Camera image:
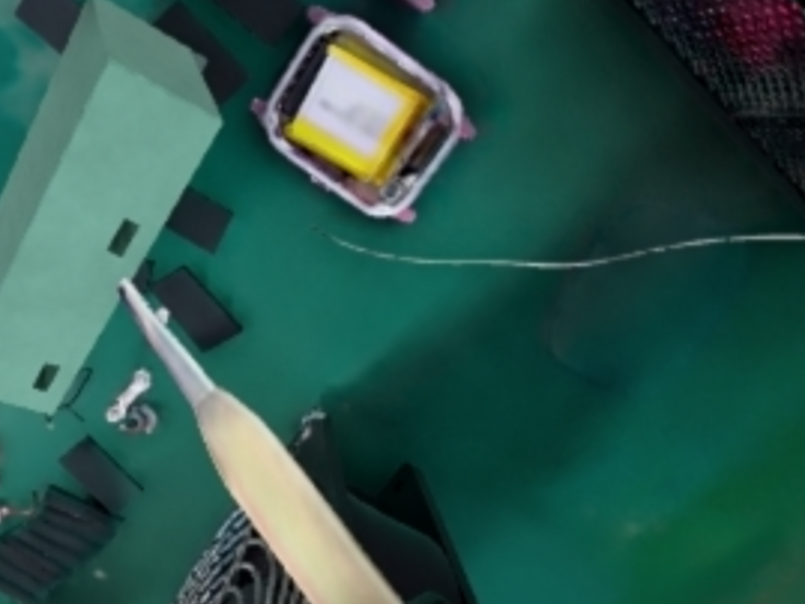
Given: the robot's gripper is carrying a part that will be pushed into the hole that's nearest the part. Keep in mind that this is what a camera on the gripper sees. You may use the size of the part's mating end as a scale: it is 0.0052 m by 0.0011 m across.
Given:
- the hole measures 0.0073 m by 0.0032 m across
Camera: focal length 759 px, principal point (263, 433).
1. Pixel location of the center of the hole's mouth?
(123, 238)
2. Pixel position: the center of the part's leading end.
(121, 284)
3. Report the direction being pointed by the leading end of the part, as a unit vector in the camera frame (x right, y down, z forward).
[-0.54, -0.71, 0.44]
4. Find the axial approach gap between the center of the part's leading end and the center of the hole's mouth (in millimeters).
4.6 mm
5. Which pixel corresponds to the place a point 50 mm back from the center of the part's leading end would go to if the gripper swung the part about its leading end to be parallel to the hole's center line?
(160, 491)
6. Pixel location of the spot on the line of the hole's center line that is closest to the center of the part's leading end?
(125, 252)
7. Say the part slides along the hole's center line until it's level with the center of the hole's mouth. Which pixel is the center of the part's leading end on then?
(118, 270)
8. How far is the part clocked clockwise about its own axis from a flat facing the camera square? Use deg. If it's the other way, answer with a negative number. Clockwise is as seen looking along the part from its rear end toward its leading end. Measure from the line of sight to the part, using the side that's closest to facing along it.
-28.0
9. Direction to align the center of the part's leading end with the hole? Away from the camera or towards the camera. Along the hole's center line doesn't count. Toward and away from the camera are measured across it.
towards
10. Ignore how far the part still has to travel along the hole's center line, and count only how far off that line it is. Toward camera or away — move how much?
6.4 mm toward the camera.
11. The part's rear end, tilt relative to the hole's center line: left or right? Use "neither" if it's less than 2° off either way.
right
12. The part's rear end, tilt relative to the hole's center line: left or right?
right
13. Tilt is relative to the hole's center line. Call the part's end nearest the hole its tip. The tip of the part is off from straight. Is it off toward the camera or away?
toward
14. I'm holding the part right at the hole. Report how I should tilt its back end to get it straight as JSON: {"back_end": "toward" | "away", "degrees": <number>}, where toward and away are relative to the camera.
{"back_end": "toward", "degrees": 11.7}
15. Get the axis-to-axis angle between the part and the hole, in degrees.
22.5°
